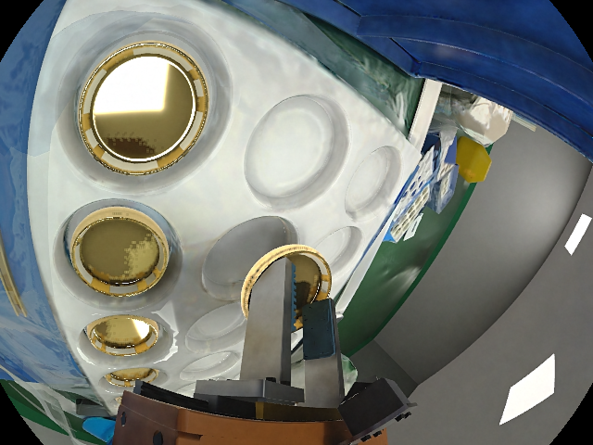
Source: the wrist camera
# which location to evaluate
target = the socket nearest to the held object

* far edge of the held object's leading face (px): [305, 313]
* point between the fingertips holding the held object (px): [298, 288]
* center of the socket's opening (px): [254, 263]
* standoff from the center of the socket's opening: 34.3 mm
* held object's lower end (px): [285, 289]
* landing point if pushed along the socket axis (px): [261, 257]

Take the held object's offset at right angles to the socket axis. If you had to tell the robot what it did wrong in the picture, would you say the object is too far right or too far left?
I'd say it's too far right.

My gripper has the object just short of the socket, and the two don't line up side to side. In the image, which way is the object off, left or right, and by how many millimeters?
Right, 6.9 mm

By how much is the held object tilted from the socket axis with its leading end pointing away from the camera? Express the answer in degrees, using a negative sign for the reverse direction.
20.8

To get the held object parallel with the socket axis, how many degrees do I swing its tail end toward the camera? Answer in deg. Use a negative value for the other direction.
-20.8
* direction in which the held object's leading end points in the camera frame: [-0.52, -0.22, 0.82]
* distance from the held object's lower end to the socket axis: 7.0 mm
